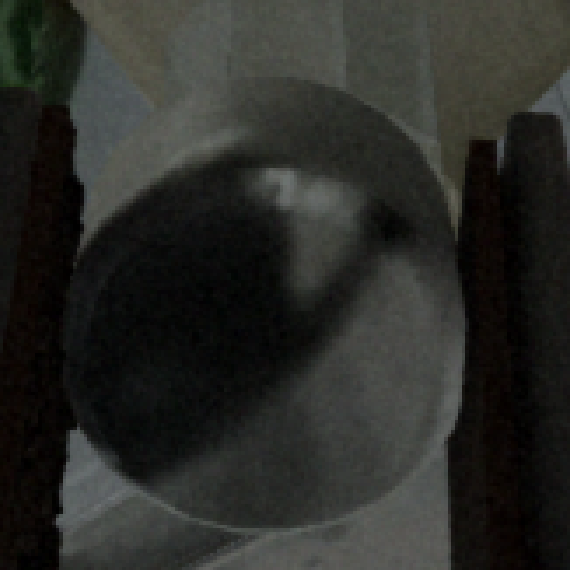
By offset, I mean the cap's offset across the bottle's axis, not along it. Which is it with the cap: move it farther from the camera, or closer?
Move it farther from the camera, 0.6 mm.

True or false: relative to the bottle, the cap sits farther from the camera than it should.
False

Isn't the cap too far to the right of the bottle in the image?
No

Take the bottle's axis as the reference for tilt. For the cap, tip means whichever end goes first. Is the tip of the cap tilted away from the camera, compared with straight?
Yes

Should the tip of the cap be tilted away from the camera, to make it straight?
No

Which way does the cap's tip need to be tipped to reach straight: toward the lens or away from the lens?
Toward the lens, by 22°.
